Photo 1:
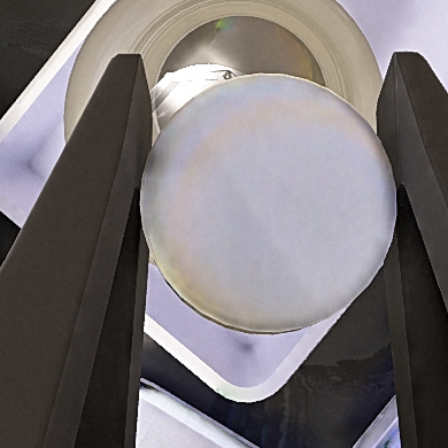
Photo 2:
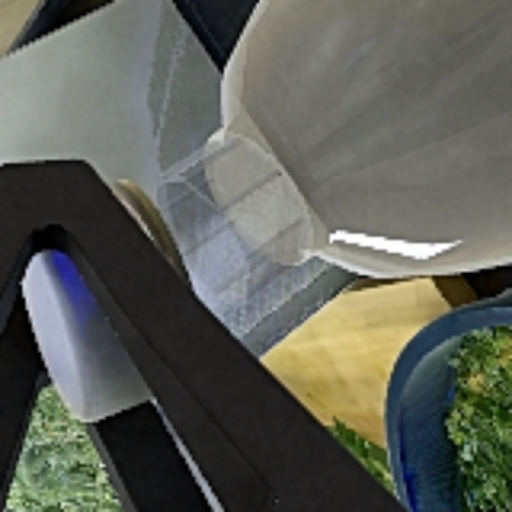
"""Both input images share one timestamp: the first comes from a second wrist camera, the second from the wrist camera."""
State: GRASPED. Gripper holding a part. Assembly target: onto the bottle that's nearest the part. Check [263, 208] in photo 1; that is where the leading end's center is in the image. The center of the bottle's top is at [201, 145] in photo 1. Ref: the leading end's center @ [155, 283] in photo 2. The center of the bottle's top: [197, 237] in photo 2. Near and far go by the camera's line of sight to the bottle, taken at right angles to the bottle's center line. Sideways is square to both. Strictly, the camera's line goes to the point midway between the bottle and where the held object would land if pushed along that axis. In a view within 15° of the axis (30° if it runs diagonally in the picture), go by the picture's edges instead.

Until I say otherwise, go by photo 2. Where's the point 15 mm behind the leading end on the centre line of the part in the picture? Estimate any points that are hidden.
[66, 314]

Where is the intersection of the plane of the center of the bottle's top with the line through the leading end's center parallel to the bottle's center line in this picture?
[232, 229]

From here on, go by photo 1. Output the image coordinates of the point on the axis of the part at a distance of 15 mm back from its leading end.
[267, 197]

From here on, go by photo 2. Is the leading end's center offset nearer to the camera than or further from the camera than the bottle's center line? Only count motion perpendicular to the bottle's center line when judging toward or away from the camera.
Nearer

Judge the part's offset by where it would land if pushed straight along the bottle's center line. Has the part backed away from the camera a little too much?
No

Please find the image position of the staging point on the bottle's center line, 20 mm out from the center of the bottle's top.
[109, 297]

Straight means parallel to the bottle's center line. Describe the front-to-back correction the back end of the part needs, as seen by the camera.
Leaning toward the camera

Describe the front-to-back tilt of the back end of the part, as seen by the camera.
Leaning away from the camera

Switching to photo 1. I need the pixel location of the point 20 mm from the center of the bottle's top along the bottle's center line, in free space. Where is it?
[189, 157]

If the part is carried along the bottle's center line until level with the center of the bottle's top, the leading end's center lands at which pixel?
[262, 190]
